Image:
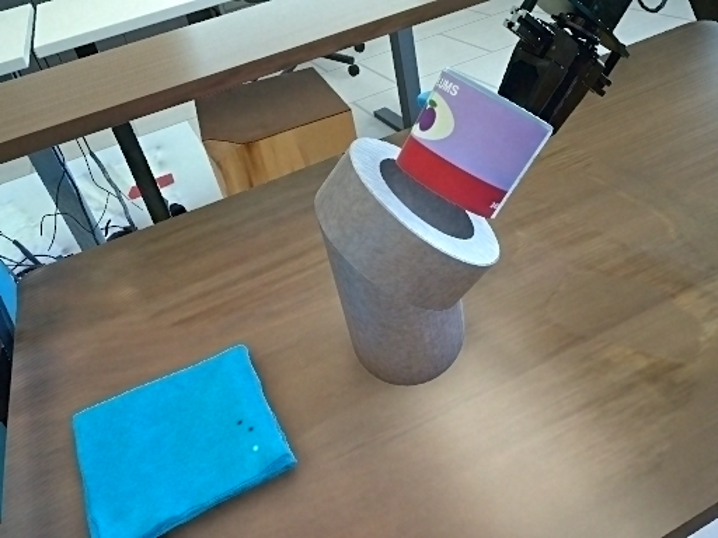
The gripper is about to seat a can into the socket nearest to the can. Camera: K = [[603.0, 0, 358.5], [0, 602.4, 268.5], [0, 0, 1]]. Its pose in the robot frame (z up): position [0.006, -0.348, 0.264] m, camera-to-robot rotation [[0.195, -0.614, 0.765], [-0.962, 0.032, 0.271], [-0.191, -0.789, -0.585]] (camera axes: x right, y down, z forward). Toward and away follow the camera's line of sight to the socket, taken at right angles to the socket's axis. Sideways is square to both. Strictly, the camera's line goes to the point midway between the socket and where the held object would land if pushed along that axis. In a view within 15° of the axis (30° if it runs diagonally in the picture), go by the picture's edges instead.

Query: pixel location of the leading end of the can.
(444, 189)

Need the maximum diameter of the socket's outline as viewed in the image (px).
118

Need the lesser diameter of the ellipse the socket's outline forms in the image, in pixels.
39

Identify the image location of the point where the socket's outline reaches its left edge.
(382, 160)

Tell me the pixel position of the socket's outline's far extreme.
(439, 184)

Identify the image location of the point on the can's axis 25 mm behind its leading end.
(468, 149)

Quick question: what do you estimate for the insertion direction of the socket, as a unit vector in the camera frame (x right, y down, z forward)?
[-0.55, 0.68, 0.47]

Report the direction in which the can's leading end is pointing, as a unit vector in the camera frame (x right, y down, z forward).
[-0.47, 0.82, 0.32]

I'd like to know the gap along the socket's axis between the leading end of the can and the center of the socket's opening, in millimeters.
8

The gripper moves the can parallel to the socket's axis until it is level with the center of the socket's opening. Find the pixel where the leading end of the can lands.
(435, 199)

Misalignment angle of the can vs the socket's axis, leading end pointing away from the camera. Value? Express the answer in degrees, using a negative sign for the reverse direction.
-9.1

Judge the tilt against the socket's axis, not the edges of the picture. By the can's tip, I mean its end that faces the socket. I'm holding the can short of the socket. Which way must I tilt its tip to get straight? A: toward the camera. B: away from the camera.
B

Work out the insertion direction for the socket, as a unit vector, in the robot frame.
[-0.17, 0.68, -0.71]

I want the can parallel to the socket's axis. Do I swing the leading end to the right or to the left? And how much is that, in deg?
9.0 degrees left

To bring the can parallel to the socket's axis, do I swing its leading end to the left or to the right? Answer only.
left

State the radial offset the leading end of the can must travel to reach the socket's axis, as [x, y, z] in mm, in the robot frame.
[-3.9, 3.4, 4.2]

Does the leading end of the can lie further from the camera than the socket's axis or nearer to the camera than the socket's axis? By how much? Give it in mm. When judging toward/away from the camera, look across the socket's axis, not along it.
Unclear from this view: somewhere between 3 mm nearer and 8 mm further. I'd look again from closer, or from another side.
